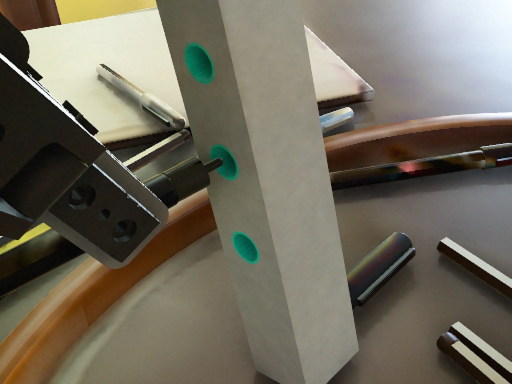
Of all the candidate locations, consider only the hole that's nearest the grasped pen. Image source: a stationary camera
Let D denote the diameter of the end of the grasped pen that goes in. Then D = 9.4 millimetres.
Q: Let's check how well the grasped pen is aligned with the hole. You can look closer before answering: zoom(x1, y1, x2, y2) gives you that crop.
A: zoom(150, 100, 270, 220)
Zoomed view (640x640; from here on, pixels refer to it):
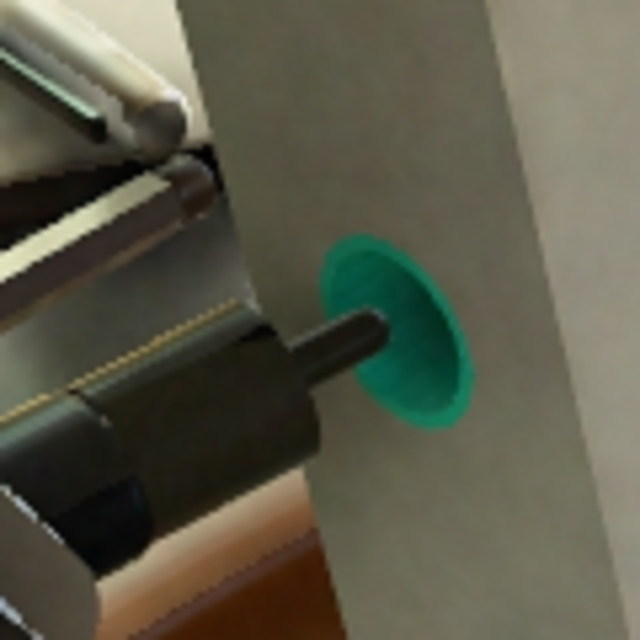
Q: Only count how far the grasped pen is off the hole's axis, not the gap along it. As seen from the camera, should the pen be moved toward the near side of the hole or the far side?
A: far
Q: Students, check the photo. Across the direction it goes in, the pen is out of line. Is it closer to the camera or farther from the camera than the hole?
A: Closer
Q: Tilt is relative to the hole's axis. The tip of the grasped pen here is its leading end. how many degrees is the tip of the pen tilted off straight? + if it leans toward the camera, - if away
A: +13°
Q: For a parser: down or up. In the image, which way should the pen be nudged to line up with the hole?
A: down
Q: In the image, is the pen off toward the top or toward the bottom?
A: Top
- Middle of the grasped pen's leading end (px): (386, 321)
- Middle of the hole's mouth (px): (395, 333)
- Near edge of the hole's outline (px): (439, 305)
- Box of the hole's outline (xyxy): [331, 249, 460, 415]
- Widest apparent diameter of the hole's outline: 183 px
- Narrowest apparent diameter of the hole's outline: 100 px
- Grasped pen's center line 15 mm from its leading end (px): (151, 443)
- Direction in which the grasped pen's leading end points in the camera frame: [0.81, -0.45, 0.37]
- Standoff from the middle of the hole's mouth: 1.9 mm
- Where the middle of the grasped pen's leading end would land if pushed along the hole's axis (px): (411, 306)
